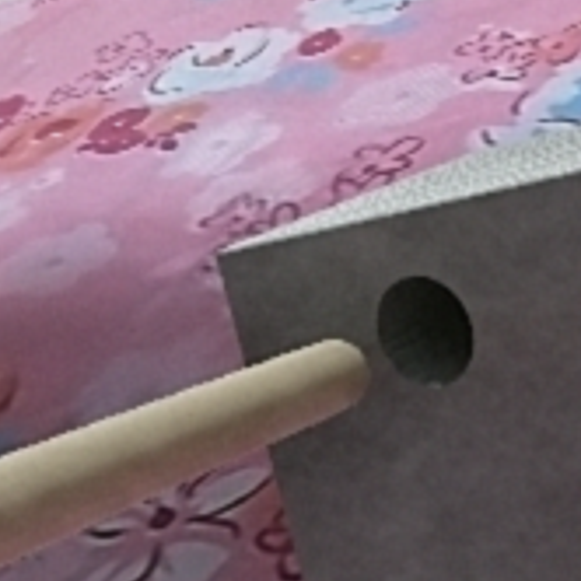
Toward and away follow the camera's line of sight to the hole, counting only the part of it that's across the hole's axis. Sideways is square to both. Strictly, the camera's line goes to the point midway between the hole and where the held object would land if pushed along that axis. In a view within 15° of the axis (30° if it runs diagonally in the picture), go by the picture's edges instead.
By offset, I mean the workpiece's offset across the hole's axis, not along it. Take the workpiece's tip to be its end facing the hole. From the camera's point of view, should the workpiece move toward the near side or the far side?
Toward the near side.

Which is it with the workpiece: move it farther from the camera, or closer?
Move it closer to the camera, 5.9 mm.

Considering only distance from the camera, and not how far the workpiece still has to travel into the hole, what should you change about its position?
Move it closer to the camera

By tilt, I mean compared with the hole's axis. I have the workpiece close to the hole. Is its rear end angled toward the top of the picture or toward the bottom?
Top

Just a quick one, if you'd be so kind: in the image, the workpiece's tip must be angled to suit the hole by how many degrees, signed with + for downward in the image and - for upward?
-3°

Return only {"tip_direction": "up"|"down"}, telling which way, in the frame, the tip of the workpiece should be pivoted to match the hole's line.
{"tip_direction": "up"}
